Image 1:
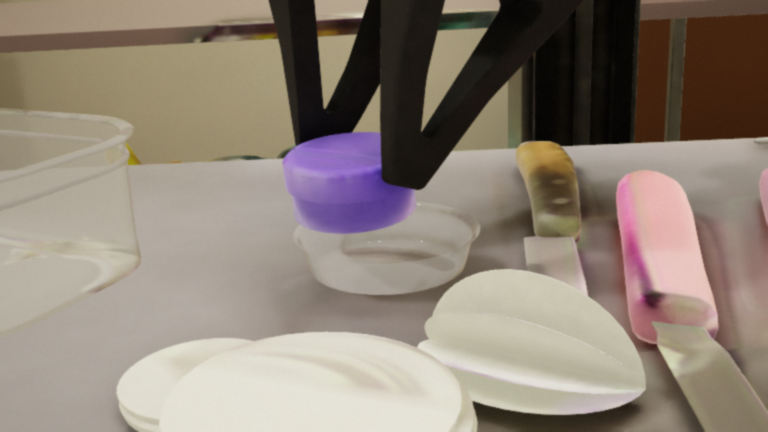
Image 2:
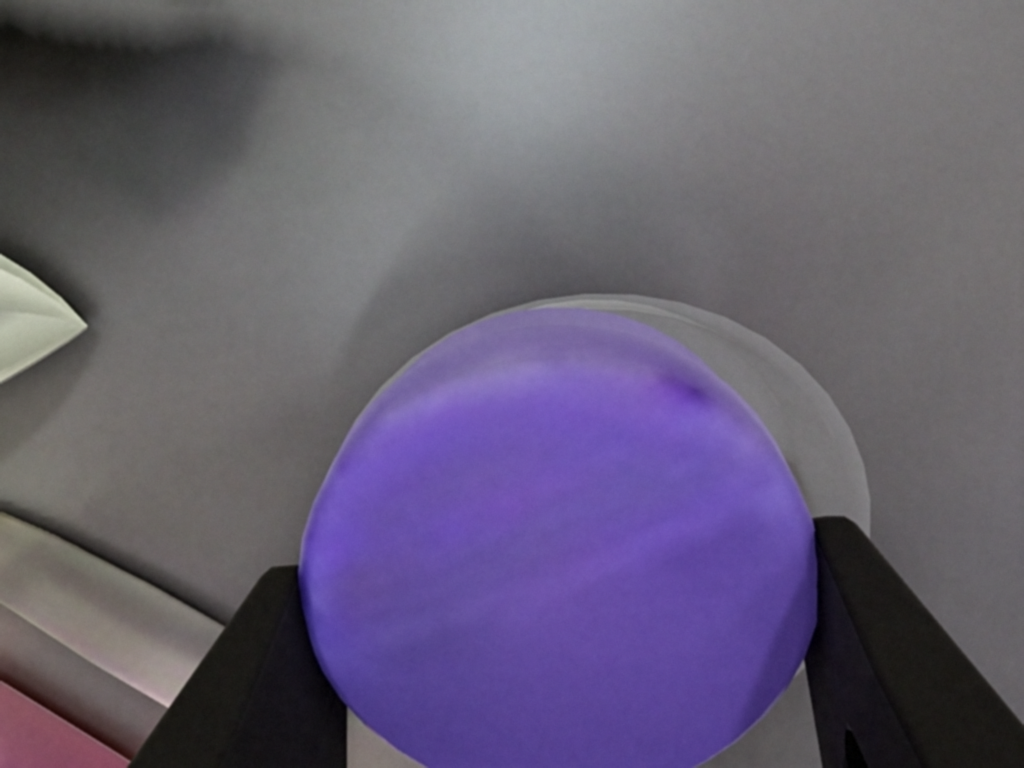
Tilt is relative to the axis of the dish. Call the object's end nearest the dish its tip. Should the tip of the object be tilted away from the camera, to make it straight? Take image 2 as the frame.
No

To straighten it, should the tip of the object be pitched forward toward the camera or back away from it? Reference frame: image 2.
The tip should be pitched forward toward the camera.

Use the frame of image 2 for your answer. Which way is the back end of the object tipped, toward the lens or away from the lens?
Toward the lens

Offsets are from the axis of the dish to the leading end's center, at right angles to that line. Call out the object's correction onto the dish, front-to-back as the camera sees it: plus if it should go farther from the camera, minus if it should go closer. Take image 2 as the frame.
+14.2 mm

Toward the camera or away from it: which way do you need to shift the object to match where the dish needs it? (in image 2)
Away

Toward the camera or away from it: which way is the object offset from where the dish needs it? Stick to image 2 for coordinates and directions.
Toward

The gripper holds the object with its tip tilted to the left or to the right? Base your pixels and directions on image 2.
The tip is tilted to the right.

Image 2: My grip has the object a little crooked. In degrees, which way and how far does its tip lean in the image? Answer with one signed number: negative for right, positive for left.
-2°

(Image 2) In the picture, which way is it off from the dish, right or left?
left

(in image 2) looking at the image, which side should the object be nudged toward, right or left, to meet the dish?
right

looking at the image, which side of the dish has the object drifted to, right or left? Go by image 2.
left
